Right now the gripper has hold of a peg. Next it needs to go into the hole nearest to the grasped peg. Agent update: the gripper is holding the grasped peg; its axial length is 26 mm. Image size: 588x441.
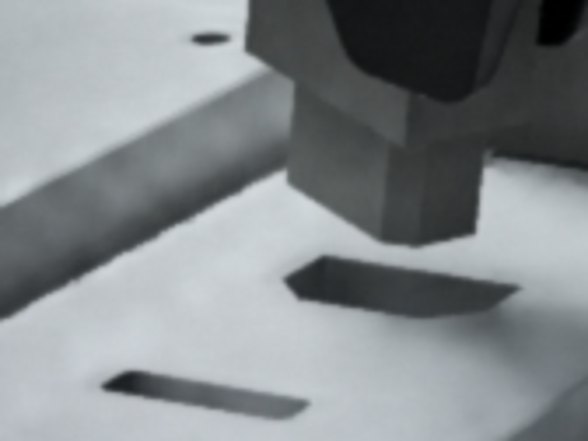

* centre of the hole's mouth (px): (392, 288)
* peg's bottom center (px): (373, 203)
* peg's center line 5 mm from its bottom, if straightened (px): (370, 144)

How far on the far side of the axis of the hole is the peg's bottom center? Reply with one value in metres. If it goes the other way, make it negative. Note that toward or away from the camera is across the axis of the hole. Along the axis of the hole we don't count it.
0.0013
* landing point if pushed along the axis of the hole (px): (376, 284)

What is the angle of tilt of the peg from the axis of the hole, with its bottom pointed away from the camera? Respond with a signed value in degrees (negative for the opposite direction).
6

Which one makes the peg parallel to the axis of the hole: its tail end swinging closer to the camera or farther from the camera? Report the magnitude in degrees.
farther, 6°
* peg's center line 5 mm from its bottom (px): (378, 146)

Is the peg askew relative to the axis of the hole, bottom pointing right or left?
left

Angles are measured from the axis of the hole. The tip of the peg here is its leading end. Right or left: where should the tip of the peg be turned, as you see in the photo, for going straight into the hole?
right
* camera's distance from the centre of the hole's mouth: 38.2 cm
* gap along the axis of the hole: 0.0068 m
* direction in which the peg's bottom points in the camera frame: [-0.13, 0.87, 0.47]
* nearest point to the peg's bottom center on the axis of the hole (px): (389, 208)
